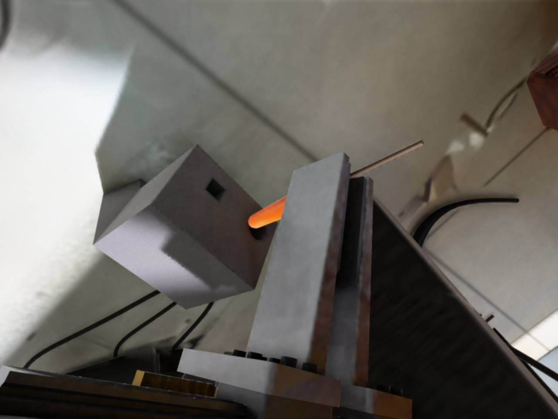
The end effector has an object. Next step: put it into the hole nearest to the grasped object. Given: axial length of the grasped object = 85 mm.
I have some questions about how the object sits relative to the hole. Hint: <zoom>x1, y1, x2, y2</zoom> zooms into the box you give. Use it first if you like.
<zoom>190, 170, 290, 270</zoom>
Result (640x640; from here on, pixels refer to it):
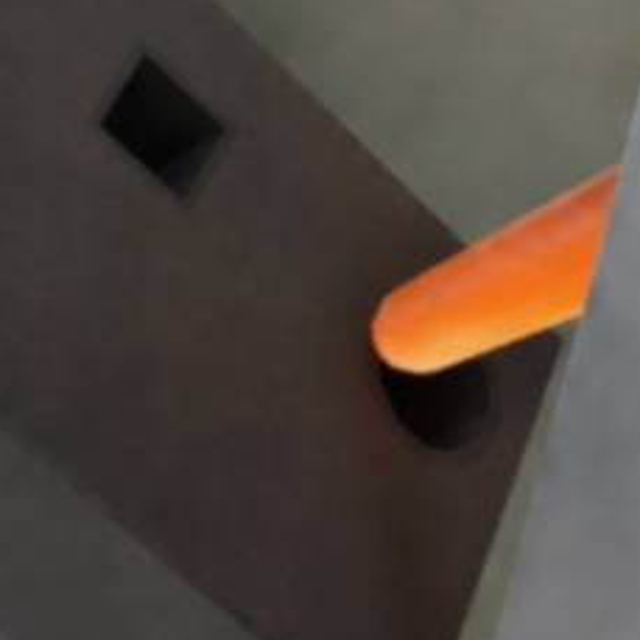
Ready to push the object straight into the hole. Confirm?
Not yet. Move the object 4.1 mm down in the image and 4.2 mm farther from the camera. Then guide it straight in.
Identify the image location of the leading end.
(396, 338)
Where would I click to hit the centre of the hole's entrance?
(434, 378)
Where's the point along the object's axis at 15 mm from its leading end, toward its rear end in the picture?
(537, 272)
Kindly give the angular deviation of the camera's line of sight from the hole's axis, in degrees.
49 degrees
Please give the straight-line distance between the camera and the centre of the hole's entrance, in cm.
16.7 cm
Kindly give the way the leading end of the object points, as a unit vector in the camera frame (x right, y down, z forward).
[-0.73, 0.35, 0.59]
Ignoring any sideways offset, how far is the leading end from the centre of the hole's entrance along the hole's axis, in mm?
1.8 mm
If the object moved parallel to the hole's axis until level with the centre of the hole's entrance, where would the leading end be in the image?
(380, 346)
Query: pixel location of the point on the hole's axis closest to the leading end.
(450, 371)
